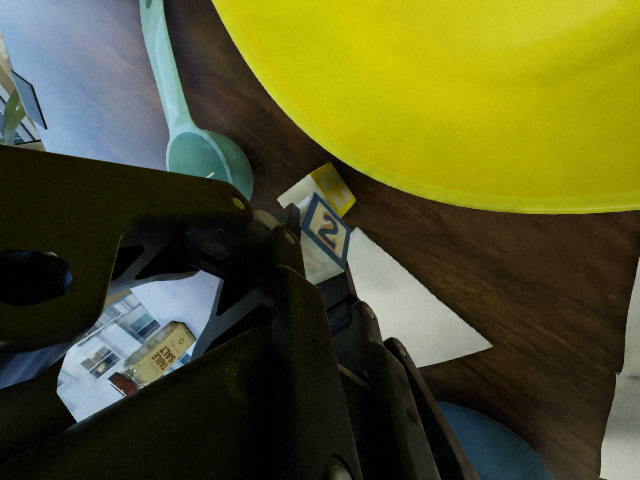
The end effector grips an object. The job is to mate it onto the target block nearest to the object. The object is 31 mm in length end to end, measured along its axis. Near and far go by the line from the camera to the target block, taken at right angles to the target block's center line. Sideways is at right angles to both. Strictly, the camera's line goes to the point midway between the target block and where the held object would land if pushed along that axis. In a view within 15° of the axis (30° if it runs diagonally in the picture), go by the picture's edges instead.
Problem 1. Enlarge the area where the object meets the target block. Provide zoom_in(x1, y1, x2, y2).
zoom_in(230, 130, 400, 300)
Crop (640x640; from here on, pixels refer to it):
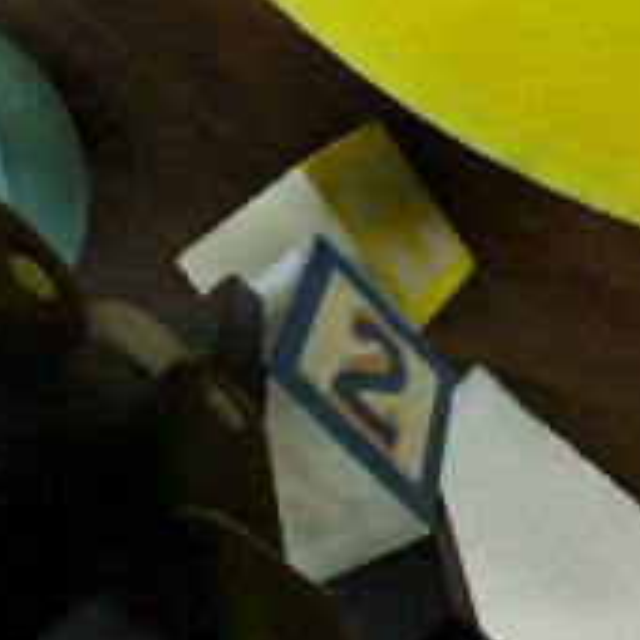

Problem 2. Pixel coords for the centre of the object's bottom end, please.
x=316, y=356

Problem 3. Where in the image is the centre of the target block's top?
x=290, y=296

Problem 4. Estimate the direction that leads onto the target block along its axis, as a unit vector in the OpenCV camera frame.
[0.42, -0.50, 0.76]

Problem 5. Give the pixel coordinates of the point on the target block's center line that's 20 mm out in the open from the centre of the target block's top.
x=220, y=356

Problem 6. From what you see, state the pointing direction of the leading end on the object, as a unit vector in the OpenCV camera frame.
[0.20, -0.64, 0.74]

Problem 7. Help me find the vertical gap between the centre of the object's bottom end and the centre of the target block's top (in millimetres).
6.0 mm

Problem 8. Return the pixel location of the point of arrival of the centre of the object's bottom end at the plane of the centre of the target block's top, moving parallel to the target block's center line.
x=334, y=338

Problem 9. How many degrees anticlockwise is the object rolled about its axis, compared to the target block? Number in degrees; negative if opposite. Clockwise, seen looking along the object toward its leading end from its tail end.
+1.2

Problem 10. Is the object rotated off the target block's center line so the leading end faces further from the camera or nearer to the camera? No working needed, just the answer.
Further

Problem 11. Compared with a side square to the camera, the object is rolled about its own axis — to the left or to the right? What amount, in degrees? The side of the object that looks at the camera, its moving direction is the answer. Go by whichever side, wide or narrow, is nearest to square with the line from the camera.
Right, 29.5 degrees
